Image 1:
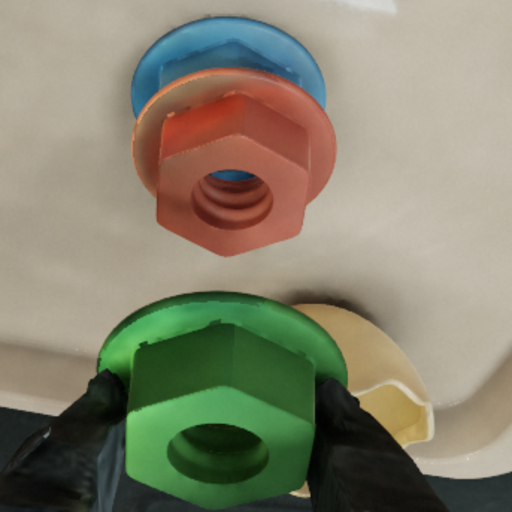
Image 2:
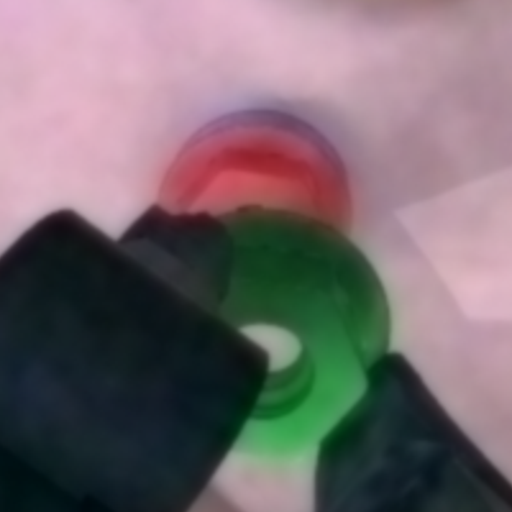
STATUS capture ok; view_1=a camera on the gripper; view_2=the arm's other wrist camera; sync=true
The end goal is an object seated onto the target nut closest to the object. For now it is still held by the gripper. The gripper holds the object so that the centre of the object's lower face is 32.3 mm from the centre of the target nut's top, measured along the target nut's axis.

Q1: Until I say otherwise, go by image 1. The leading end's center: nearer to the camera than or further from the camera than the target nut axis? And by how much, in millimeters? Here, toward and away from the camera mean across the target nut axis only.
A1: Further, 2.1 mm
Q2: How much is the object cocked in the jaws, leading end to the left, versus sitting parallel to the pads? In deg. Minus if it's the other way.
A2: 0
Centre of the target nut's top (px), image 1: (231, 201)
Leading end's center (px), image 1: (221, 372)
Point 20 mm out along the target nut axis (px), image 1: (227, 295)
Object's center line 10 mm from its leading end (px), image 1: (218, 433)
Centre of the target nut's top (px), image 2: (253, 243)
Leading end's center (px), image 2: (262, 323)
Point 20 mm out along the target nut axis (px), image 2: (252, 295)
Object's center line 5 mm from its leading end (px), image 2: (262, 341)
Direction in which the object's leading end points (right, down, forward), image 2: [0.05, -0.26, 0.97]
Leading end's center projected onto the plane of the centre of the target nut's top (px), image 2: (262, 234)
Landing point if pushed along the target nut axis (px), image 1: (229, 210)
